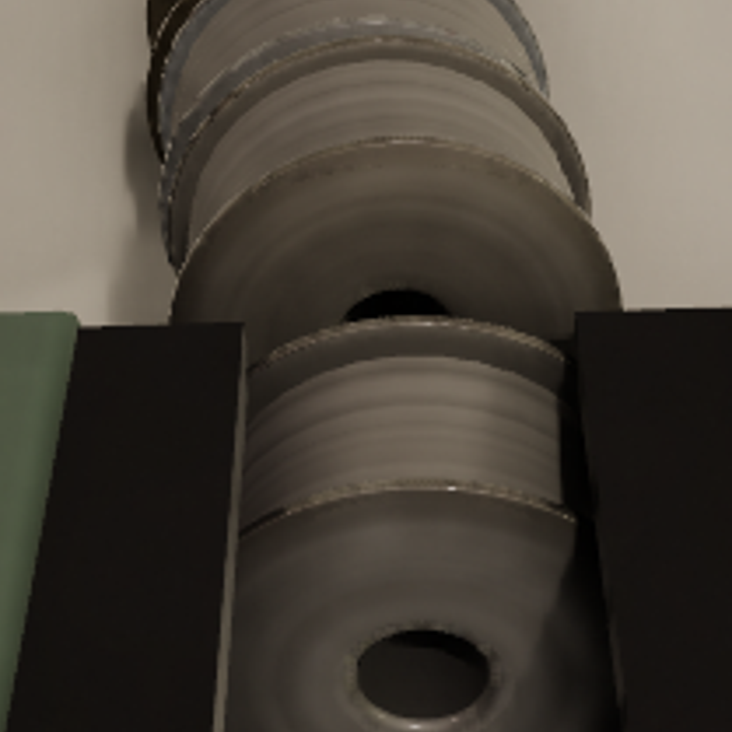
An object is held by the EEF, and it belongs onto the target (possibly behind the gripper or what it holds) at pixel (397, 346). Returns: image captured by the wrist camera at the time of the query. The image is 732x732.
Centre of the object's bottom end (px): (416, 485)
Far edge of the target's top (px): (424, 527)
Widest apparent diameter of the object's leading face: 471 px
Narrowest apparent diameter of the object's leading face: 342 px
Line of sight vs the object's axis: 44.6 deg
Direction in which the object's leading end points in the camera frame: [0.03, -0.54, 0.84]
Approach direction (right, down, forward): [-0.03, -0.44, 0.90]
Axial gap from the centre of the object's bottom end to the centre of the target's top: 6 mm
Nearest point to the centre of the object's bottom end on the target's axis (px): (408, 418)
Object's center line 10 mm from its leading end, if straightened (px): (438, 633)
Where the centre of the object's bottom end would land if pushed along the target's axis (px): (405, 411)
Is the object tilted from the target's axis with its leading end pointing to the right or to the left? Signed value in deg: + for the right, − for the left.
4.7
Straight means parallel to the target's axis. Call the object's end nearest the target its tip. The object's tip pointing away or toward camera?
toward
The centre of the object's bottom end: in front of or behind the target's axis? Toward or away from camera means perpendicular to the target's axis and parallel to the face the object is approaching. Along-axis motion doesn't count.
Behind
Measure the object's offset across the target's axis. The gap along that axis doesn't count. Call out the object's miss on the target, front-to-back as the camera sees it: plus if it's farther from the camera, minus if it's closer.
+4 mm
